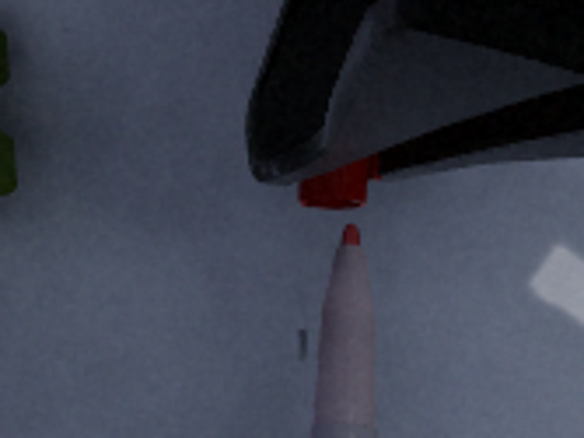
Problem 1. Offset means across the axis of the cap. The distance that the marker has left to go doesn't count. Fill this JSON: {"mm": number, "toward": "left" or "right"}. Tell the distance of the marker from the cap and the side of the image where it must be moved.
{"mm": 3.0, "toward": "left"}
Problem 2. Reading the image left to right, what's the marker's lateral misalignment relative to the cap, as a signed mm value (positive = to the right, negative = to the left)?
+3.0 mm
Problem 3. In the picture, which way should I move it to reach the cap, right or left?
left
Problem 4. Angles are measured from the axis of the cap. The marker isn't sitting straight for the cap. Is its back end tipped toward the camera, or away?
Toward
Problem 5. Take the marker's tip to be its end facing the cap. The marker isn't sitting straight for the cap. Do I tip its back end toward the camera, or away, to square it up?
Away
